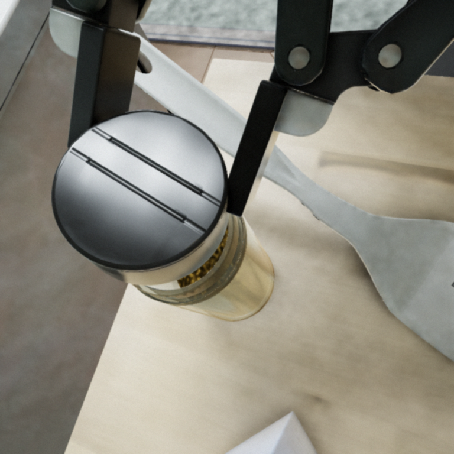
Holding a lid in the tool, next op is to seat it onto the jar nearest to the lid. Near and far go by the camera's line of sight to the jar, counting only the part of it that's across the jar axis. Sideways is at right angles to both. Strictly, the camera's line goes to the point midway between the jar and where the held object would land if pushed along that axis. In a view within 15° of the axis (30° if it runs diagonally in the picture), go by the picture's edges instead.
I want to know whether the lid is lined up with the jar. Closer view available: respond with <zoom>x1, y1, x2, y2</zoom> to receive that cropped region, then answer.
<zoom>30, 90, 290, 350</zoom>
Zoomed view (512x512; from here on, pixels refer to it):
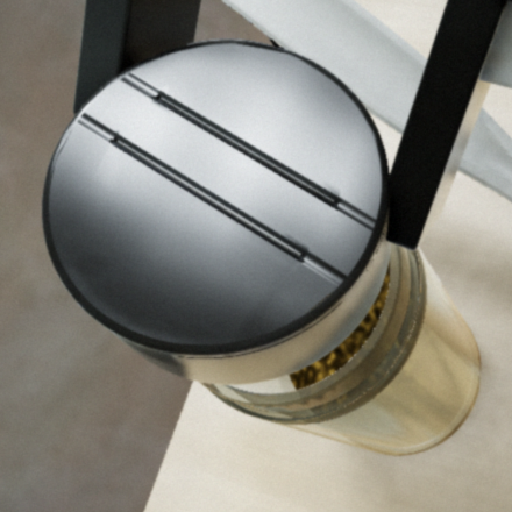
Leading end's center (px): (242,236)
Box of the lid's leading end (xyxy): [91, 108, 390, 384]
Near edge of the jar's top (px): (371,352)
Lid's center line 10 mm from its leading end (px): (229,212)
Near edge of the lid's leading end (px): (354,331)
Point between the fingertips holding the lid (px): (262,182)
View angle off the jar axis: 29 deg
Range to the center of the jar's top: 12.7 cm
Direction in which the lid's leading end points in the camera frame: [0.00, 0.34, 0.94]
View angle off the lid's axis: 25 deg
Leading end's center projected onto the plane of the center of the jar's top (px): (260,252)
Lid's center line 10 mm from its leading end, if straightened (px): (213,214)
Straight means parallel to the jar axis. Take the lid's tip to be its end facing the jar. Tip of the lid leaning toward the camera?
No
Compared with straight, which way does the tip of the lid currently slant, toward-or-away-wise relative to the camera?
Away from the camera
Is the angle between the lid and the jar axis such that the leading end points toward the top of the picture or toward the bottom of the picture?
Down
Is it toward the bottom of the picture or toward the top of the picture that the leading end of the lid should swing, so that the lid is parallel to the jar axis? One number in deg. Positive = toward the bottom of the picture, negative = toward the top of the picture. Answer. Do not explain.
-10
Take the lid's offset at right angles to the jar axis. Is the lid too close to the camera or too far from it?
Too far
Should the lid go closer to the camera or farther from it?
Closer
